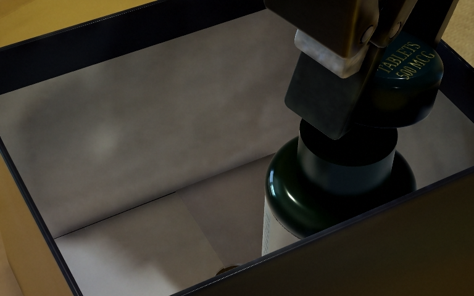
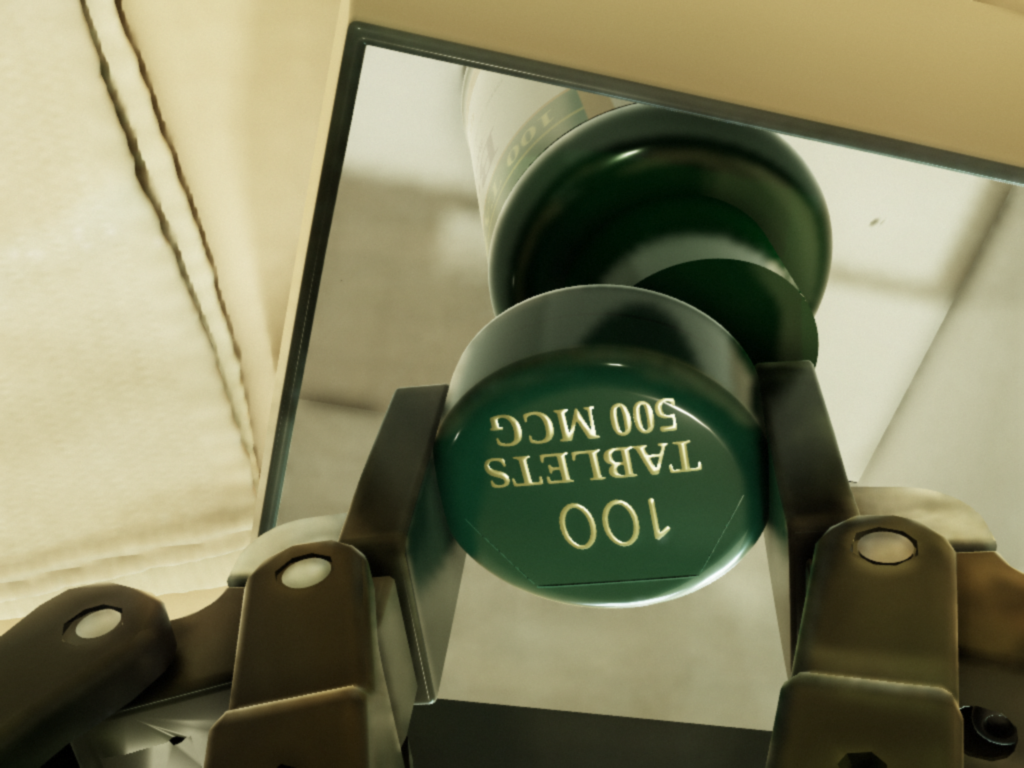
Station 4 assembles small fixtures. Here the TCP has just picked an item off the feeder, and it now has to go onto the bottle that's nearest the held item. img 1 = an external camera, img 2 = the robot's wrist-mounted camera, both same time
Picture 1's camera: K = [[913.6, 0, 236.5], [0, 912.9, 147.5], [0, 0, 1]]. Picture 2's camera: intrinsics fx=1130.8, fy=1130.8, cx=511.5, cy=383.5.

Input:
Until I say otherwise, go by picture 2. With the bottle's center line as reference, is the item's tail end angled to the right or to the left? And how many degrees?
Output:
12° left
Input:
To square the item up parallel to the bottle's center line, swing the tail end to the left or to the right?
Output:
Right
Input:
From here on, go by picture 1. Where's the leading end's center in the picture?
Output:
[371, 94]
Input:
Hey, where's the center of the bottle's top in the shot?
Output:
[348, 130]
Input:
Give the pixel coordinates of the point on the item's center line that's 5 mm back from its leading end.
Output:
[374, 80]
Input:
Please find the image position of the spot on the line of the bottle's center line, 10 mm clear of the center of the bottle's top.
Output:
[352, 107]
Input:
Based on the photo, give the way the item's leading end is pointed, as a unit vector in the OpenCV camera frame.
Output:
[-0.12, 0.81, 0.58]
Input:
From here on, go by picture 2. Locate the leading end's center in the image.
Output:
[604, 414]
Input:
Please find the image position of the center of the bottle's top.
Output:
[700, 365]
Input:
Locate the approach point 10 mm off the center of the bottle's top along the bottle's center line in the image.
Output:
[719, 410]
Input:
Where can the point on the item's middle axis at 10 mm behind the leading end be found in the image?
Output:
[601, 467]
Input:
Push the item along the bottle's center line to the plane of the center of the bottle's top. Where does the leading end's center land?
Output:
[598, 390]
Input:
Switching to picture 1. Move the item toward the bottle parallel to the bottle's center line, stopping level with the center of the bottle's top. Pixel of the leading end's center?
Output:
[369, 106]
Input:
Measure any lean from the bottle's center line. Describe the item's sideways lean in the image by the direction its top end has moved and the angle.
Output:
Right, 4°
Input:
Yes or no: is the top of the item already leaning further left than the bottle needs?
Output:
no
